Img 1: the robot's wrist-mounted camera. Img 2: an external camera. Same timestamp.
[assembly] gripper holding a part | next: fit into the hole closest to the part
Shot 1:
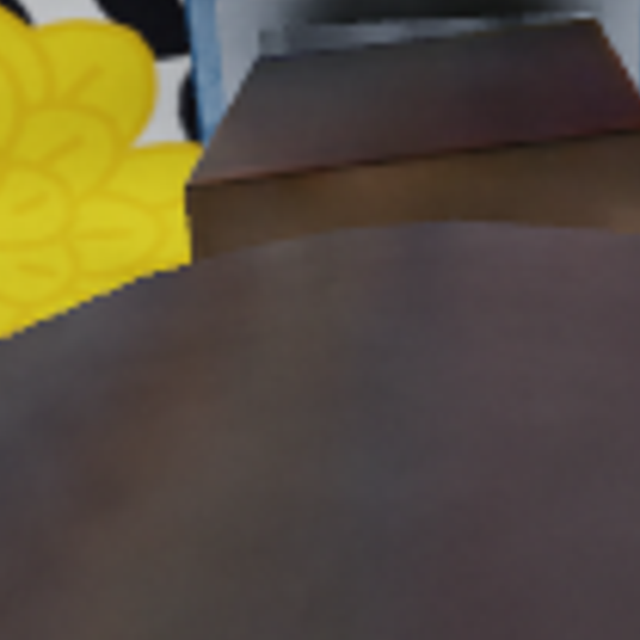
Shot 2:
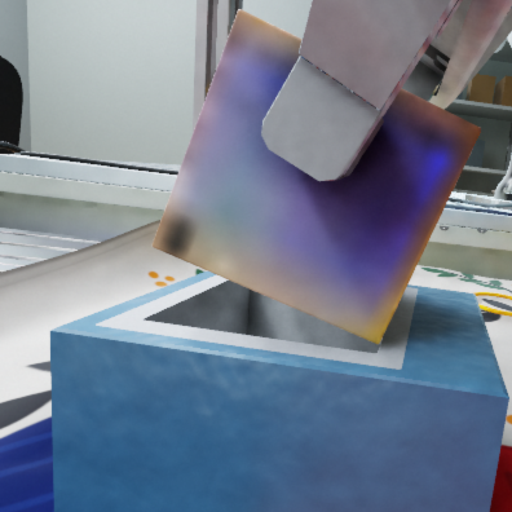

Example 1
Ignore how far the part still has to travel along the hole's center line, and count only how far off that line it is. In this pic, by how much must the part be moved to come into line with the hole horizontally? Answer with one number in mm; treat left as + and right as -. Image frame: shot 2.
-1 mm
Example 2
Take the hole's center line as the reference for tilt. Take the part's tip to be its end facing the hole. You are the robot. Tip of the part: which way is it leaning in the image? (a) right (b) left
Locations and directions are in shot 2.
b
